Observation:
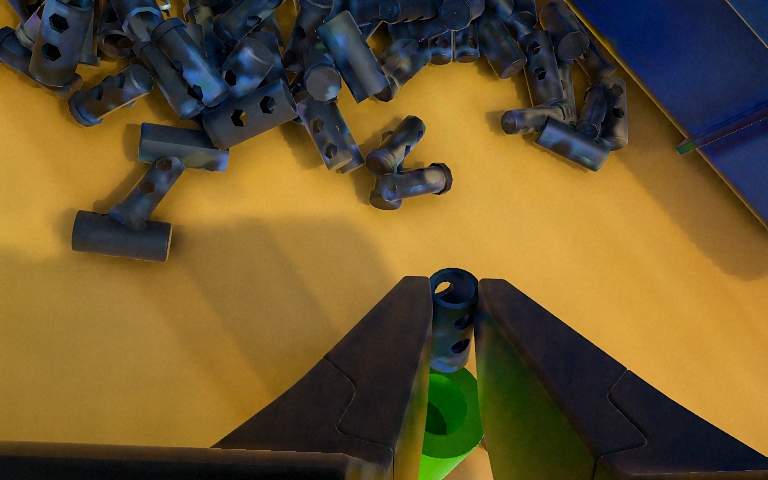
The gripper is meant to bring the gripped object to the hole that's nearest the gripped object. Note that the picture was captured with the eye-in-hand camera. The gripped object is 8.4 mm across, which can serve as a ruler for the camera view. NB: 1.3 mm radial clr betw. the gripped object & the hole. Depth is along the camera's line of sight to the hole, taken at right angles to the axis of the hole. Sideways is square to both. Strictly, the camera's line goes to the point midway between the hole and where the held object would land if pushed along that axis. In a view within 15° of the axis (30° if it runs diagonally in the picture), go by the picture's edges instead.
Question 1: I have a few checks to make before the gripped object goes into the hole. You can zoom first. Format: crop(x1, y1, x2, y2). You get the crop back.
crop(330, 220, 540, 430)
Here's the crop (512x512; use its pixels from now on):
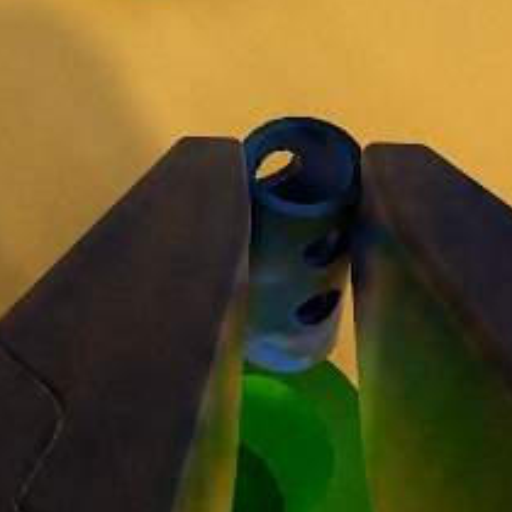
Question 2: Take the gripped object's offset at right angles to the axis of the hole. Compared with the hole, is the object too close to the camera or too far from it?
Too far
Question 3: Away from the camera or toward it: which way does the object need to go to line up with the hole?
toward
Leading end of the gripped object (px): (282, 325)
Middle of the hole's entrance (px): (259, 448)
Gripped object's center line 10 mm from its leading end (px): (293, 240)
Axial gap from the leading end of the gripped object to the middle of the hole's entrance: 2.5 mm
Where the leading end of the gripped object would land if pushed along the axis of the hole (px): (271, 339)
